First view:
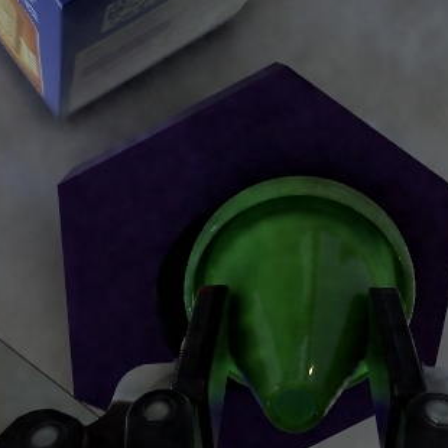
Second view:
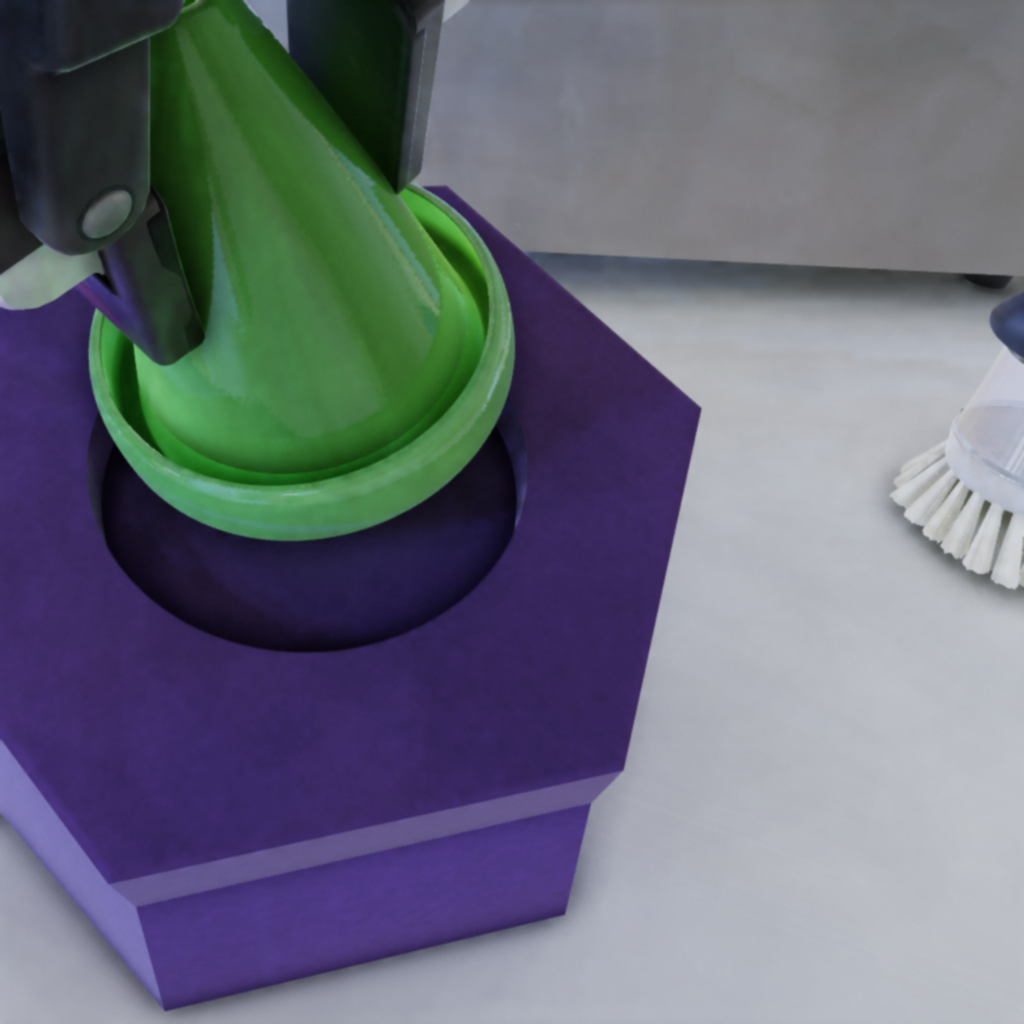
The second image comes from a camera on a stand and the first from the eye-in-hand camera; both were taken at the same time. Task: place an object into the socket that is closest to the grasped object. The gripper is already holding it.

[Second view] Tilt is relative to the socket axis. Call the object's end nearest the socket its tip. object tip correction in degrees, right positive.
-11.3
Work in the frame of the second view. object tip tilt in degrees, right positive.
11.3
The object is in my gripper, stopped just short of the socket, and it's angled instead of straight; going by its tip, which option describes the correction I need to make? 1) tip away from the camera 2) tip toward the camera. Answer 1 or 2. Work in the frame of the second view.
2
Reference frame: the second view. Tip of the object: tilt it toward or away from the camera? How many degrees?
Toward, 3.7°
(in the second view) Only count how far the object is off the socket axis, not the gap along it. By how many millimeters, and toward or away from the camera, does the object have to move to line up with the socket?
13 mm toward the camera.
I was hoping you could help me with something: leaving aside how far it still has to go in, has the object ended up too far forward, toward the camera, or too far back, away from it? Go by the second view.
back
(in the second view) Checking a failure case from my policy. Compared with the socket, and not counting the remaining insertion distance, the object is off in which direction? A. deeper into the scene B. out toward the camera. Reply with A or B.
A
